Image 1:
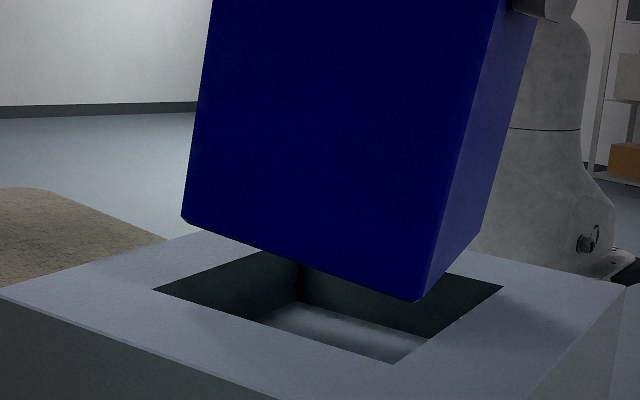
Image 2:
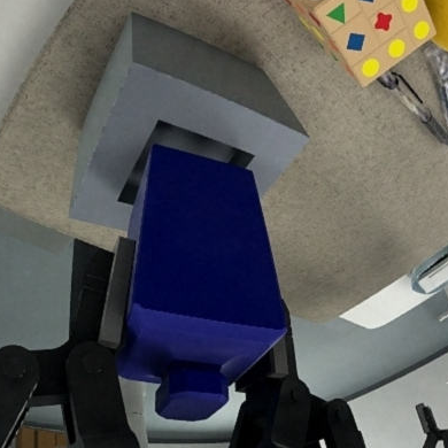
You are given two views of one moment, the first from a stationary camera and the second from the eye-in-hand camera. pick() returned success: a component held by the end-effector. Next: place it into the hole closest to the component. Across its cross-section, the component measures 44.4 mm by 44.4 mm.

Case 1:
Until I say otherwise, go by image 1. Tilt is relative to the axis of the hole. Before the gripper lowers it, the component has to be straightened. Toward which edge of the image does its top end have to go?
Left

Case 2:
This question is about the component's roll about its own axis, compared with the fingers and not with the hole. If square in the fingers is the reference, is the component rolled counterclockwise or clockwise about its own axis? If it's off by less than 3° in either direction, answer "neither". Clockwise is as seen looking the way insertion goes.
Counterclockwise

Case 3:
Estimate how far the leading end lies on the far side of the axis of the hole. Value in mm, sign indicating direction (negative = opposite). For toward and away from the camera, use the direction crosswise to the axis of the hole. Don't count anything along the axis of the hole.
0.4

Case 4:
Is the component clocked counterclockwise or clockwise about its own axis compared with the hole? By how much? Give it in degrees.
Counterclockwise, 9°

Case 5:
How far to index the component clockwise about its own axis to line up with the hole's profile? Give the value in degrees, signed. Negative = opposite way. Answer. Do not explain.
9

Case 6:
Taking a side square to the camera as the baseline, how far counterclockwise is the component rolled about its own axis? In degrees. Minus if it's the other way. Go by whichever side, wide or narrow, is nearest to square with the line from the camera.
-18

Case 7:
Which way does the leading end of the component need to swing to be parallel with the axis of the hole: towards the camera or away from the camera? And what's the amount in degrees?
Towards, 6°

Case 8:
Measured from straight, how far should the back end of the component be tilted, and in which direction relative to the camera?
6°, away from the camera
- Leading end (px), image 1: x=340, y=228
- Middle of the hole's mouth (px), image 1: x=336, y=288
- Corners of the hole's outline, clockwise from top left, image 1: x=149, y=289, x=299, y=237, x=505, y=286, x=393, y=365
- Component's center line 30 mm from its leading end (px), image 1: x=374, y=71
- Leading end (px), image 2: x=188, y=195
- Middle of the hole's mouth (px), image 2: x=184, y=178
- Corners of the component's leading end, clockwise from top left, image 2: x=152, y=141, x=253, y=169, x=216, y=239, x=129, y=219
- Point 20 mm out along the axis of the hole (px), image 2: x=190, y=208
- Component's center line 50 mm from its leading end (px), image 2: x=189, y=285
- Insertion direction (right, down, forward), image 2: [-0.14, -0.74, 0.65]
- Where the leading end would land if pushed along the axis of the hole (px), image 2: x=184, y=178
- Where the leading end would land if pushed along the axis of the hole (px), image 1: x=335, y=287

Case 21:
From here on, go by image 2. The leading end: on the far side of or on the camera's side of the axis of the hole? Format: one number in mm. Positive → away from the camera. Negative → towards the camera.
0.4
